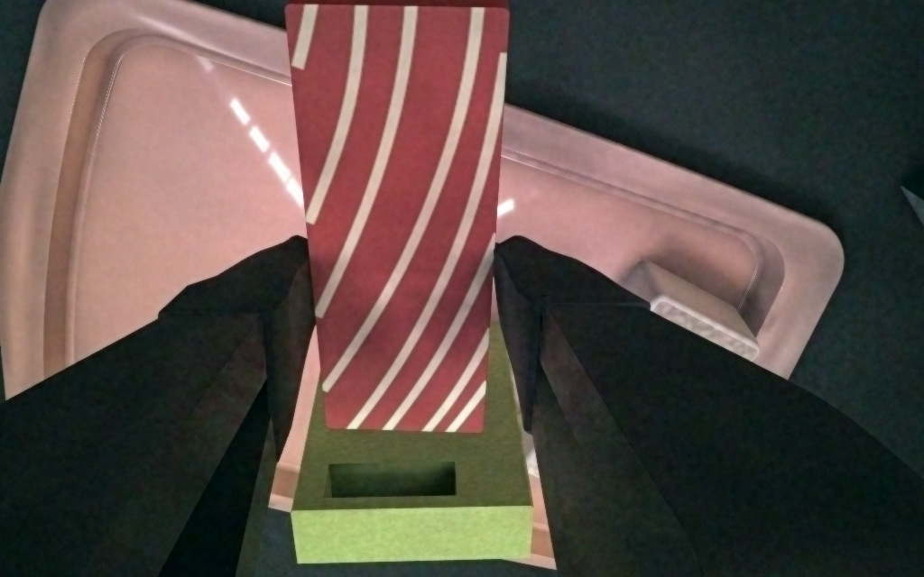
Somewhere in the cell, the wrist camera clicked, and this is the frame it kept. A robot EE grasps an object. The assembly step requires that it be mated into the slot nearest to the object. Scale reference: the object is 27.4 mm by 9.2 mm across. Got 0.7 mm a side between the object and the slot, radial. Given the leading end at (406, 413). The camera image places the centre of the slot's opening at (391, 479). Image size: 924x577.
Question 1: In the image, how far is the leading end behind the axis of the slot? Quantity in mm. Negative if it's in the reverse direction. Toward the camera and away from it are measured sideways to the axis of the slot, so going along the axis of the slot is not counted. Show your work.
Leading end at (406, 413), slot at (391, 479)
Gap along the axis ≈ 33.5 mm
Pushed straight in, it lands at (410, 544)
Its miss has a component of 66.3 px toward the viewer
Scale that way ≈ 3.51 px/mm
Offset = 66.3 / 3.51 = 18.9 mm
Answer: -18.9
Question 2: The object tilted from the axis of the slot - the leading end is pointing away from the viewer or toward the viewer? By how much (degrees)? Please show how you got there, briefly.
If it were straight, the object would be seen about 51° from end-on
It's seen about 45° from end-on
Its tail end leans 51 - 45 = 6° toward the viewer, so its leading end points away from the viewer
Answer: 6 degrees away
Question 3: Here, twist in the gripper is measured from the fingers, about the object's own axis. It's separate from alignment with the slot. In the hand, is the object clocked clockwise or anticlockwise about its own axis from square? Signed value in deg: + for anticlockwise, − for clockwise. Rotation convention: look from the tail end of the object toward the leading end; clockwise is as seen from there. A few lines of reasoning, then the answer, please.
Across its leading end, its midline runs from (329, 412) to (482, 414)
Square in the fingers, that would run from (329, 414) to (482, 412)
So it's rolled about 2° clockwise
Answer: -2
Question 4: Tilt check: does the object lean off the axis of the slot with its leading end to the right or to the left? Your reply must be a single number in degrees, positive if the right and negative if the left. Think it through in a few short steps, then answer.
Leading end at (406, 413)
50 mm back along its center line: (402, 160)
If it were straight, that would be at (398, 146)
The difference has a component of 3.2 px to the right
At about 6.94 px/mm, that's 3.2 / 6.94 = 0.5 mm
Its tail end leans asin(0.5 / 50) = 1° that way, so its leading end points to the left
Answer: -1
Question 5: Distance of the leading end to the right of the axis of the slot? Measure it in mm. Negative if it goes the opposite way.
3.5
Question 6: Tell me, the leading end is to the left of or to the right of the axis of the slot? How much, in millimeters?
3.5 mm right
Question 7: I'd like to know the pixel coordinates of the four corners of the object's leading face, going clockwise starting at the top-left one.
(333, 394), (481, 396), (483, 433), (326, 431)
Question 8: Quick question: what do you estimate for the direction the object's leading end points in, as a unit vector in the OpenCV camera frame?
[-0.03, 0.81, 0.58]
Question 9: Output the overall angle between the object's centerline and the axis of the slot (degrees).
6
